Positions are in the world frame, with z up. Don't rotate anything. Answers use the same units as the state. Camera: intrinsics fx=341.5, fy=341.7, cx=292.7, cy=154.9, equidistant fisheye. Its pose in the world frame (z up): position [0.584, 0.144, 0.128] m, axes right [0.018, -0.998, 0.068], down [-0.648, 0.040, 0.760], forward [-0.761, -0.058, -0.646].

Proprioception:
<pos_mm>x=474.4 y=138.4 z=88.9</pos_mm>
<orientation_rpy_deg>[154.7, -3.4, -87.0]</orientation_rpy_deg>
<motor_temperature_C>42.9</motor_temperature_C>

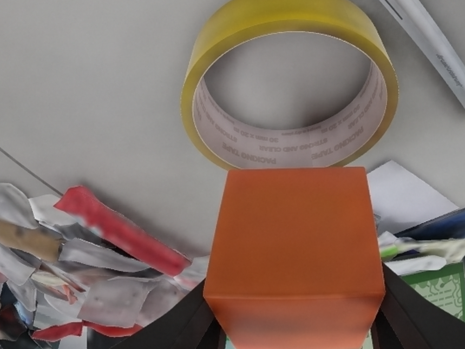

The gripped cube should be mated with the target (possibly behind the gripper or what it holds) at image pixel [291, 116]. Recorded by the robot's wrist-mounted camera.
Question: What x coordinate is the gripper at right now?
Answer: 474.4
